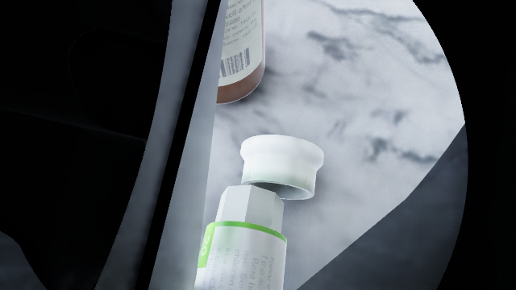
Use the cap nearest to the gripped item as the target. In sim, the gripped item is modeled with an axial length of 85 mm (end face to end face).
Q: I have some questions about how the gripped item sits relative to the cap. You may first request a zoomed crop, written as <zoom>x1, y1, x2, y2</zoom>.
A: <zoom>160, 80, 370, 290</zoom>
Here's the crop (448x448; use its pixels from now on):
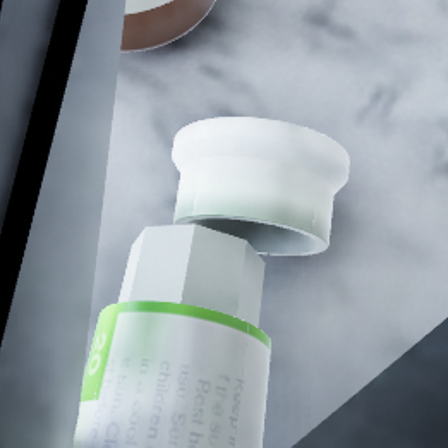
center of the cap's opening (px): (249, 237)
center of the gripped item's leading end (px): (198, 253)
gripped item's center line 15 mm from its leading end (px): (183, 338)
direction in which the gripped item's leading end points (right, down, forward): [0.15, -0.82, 0.55]
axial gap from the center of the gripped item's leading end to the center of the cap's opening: 5.0 mm
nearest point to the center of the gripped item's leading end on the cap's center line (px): (246, 264)
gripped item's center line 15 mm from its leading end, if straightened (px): (183, 341)
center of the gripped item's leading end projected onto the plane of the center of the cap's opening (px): (202, 226)

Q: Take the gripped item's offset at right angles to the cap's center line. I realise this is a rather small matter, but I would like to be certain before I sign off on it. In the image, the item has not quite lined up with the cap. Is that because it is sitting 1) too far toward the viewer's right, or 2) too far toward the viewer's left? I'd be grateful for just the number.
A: 2

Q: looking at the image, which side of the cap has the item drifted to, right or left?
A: left

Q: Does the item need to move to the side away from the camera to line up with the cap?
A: Yes

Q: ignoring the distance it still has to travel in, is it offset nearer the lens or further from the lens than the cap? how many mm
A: nearer the lens, 3.0 mm

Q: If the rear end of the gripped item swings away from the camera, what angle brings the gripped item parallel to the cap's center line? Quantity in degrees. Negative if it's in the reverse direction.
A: +13

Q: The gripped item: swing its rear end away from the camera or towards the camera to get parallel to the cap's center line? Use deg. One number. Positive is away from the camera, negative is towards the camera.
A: +13
